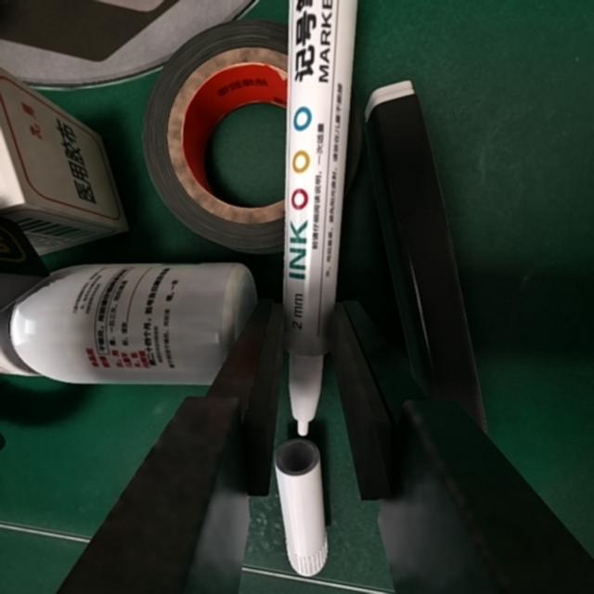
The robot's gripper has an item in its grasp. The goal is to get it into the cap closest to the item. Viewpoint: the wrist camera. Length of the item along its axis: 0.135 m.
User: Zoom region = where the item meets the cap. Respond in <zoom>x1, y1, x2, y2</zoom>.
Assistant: <zoom>210, 360, 390, 540</zoom>
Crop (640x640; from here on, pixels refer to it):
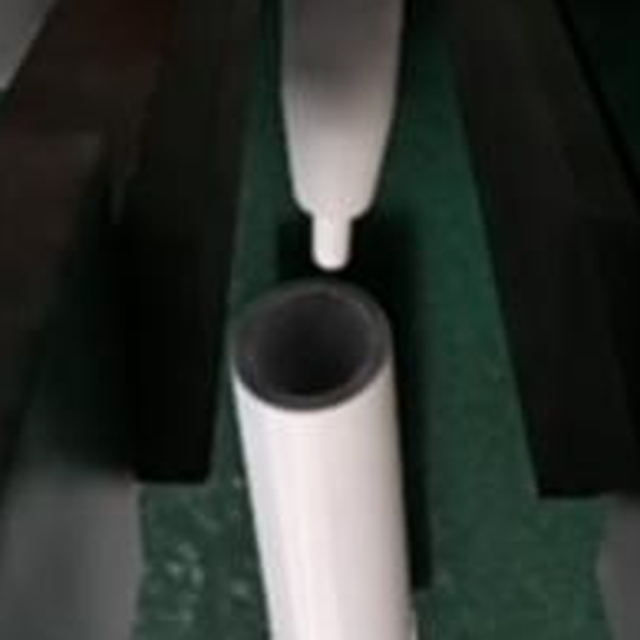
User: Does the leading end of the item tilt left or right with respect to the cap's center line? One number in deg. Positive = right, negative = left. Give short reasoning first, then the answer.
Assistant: Leading end at (330,264)
20 mm back along its center line: (339,76)
If it were straight, that would be at (310,73)
The difference has a component of 28.3 px right
At about 11.31 px/mm, that's 28.3 / 11.31 = 2.5 mm
Its rear end leans asin(2.5 / 20) = 7° that way, so its leading end points left
=> -7
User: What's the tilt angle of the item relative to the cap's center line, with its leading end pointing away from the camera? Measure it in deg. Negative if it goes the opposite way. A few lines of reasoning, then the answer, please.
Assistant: If it were straight, the item would be seen about 48° from end-on
It's seen about 47° from end-on
Its rear end leans 48 - 47 = 1° towards the camera, so its leading end points away from the camera
=> 1
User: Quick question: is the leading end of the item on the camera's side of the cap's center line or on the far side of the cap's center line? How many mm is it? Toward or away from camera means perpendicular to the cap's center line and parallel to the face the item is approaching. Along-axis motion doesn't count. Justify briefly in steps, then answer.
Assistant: Leading end at (330,264), cap at (310,339)
Gap along the axis ≈ 4.6 mm
Pushed straight in, it lands at (334,306)
Its miss has a component of 29.2 px away from the camera
Scale that way ≈ 8.8 px/mm
Offset = 29.2 / 8.8 = 3.3 mm
=> far side, 3.3 mm
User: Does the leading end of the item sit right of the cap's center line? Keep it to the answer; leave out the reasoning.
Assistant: yes
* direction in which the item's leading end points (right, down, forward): [-0.03, 0.97, 0.25]
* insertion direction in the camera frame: [0.09, 0.97, 0.22]
